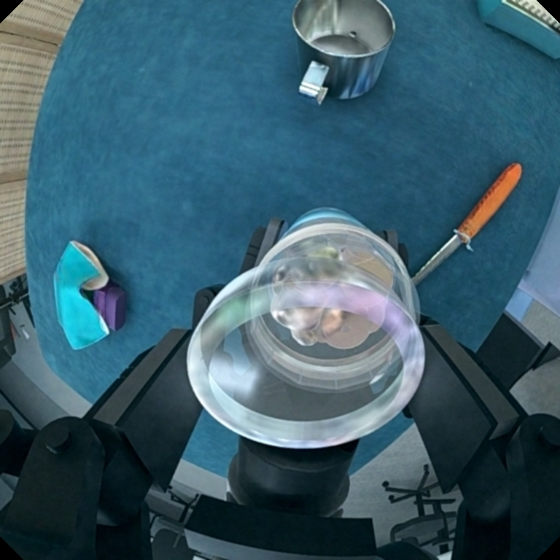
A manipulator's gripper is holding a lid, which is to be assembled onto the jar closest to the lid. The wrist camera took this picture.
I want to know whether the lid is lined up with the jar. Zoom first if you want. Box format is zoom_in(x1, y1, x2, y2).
zoom_in(180, 190, 500, 510)
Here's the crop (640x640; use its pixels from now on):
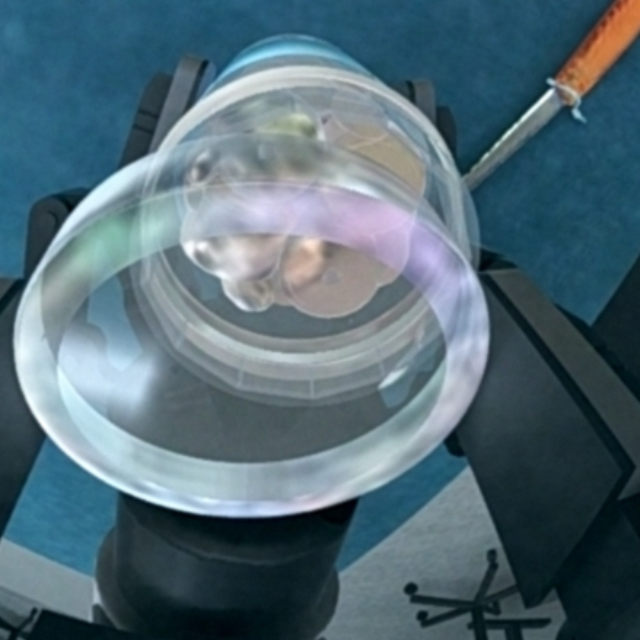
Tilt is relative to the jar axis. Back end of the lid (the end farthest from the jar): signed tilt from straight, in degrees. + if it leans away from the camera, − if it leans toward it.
4°
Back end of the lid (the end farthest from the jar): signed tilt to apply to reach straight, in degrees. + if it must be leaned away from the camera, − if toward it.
-4°
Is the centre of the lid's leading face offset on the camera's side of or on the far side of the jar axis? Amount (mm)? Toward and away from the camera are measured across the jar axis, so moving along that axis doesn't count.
far side, 3.3 mm
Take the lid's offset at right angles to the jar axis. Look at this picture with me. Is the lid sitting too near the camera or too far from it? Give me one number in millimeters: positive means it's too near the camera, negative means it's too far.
-3.3 mm
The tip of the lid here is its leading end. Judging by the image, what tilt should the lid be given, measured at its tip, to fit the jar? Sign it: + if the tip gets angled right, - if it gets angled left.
5°
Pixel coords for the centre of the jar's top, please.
[311, 275]
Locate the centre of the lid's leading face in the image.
[252, 340]
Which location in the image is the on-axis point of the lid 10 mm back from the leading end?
[253, 397]
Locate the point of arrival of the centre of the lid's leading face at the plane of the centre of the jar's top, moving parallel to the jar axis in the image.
[257, 293]
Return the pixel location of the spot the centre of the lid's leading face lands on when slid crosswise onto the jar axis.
[313, 320]
